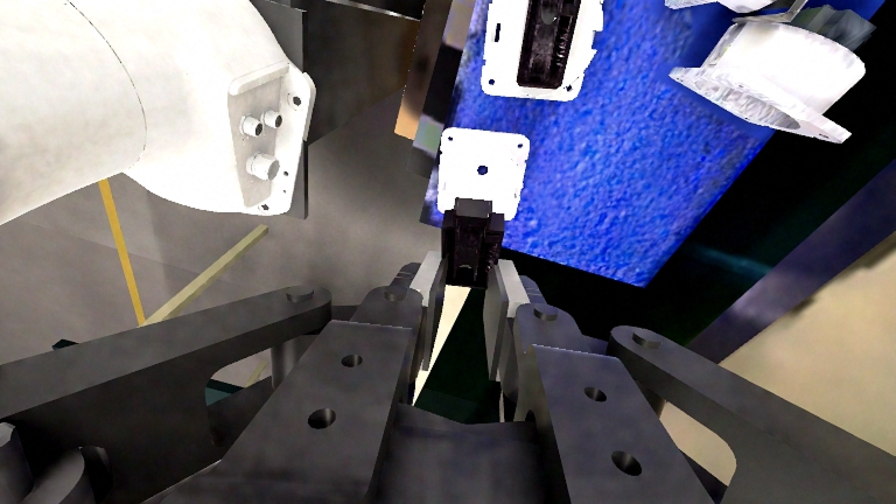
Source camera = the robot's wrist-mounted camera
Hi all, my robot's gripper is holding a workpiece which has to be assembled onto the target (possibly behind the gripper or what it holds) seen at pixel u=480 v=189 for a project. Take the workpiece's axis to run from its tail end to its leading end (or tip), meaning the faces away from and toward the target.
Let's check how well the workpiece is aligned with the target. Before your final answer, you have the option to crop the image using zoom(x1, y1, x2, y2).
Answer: zoom(320, 30, 620, 330)
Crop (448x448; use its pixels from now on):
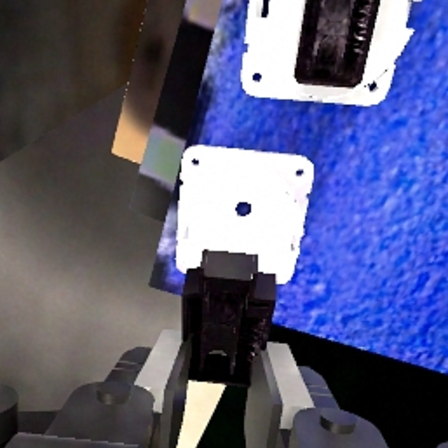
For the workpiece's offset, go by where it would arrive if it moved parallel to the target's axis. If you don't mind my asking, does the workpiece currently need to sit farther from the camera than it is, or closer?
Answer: farther
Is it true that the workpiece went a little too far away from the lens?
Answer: No
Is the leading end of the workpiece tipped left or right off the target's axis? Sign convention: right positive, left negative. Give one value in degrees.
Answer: 2
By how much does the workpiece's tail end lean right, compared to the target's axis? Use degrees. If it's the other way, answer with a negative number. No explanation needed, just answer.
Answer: -2
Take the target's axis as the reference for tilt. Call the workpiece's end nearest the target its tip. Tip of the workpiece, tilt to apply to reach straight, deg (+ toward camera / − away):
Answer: -16°
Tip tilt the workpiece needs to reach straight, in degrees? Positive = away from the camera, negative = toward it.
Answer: +16°
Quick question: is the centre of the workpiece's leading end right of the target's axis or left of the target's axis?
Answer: Left
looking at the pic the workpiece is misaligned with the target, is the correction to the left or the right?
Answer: to the right
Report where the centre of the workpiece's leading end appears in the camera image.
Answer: (226, 311)
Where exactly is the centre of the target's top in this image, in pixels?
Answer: (239, 237)
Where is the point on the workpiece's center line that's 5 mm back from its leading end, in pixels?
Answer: (225, 329)
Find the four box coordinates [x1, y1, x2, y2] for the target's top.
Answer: [177, 174, 304, 293]
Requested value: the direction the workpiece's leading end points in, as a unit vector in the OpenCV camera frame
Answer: [0.12, -0.76, 0.64]
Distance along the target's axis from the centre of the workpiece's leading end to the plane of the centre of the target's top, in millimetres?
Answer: 61.3 mm
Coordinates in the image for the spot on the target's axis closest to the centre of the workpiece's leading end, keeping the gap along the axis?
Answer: (235, 345)
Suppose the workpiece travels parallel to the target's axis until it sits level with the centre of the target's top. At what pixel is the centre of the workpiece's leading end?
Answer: (233, 212)
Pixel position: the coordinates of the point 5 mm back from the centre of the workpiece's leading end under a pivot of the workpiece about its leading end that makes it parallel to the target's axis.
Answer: (226, 324)
